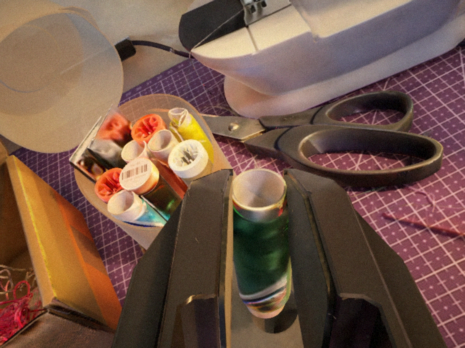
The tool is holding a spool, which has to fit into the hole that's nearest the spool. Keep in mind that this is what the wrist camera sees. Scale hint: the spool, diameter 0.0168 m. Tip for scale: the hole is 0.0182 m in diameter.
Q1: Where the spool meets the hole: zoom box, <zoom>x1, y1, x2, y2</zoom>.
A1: <zoom>130, 138, 340, 348</zoom>
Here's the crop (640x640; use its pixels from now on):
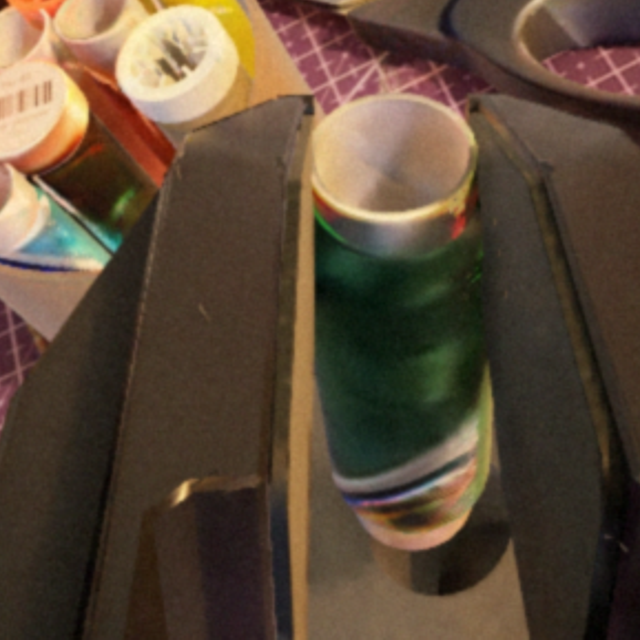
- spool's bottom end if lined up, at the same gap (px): (401,475)
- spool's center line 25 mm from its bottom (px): (404,369)
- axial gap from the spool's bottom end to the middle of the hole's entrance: 15.9 mm
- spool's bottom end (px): (411,492)
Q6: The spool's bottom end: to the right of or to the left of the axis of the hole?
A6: right
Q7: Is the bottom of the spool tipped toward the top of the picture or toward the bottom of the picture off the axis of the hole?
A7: down
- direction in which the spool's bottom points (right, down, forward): [0.09, 0.69, 0.72]
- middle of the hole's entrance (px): (438,517)
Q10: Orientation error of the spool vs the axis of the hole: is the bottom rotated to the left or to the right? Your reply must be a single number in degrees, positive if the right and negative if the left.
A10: -15
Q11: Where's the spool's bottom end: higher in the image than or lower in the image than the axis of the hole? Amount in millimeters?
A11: 2.1 mm lower
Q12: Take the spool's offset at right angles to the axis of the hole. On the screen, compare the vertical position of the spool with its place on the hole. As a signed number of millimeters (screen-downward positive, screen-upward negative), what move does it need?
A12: -2.1 mm
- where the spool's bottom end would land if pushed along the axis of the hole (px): (449,533)
